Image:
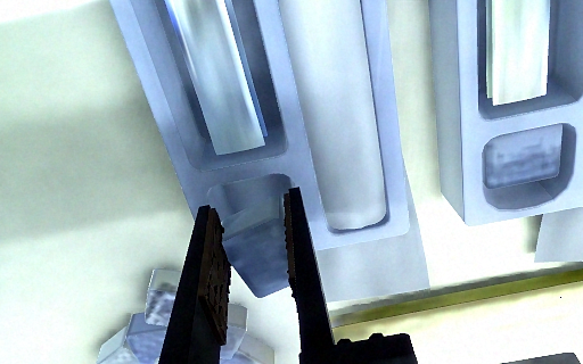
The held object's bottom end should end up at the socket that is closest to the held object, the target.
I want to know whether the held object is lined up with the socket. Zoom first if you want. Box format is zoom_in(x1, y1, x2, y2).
zoom_in(160, 120, 360, 320)
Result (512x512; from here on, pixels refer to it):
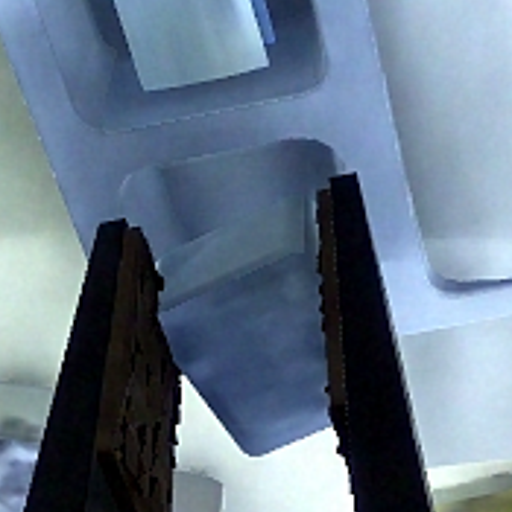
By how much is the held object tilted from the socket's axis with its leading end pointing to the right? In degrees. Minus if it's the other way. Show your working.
Leading end at (277, 293)
10 mm back along its center line: (276, 331)
If it were straight, that would be at (277, 334)
The difference has a component of 1.0 px to the left
At about 6.57 px/mm, that's 1.0 / 6.57 = 0.2 mm
Its tail end leans asin(0.2 / 10) = 1° that way, so its leading end points to the right
Answer: 1
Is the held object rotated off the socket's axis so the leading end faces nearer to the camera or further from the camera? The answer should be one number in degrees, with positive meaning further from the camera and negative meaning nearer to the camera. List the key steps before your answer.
Leading end at (277, 293)
10 mm back along its center line: (276, 331)
If it were straight, that would be at (277, 334)
The difference has a component of 2.6 px nearer to the camera
At about 5.05 px/mm, that's 2.6 / 5.05 = 0.5 mm
Its tail end leans asin(0.5 / 10) = 3° that way, so its leading end points further from the camera
Answer: 3
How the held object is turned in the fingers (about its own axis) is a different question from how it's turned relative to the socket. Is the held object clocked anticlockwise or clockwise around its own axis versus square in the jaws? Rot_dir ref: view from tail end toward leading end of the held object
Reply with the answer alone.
anticlockwise
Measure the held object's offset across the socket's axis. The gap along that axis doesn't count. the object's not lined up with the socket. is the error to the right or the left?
to the right
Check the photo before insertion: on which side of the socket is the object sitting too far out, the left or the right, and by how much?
The right, 5.2 mm
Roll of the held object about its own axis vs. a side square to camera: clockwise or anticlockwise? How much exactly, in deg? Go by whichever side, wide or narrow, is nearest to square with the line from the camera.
30° anticlockwise
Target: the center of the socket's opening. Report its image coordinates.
(246, 242)
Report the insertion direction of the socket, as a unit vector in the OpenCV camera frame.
[-0.04, -0.54, 0.84]
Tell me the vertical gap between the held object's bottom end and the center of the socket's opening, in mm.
13.7
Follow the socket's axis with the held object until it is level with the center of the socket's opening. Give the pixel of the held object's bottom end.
(277, 242)
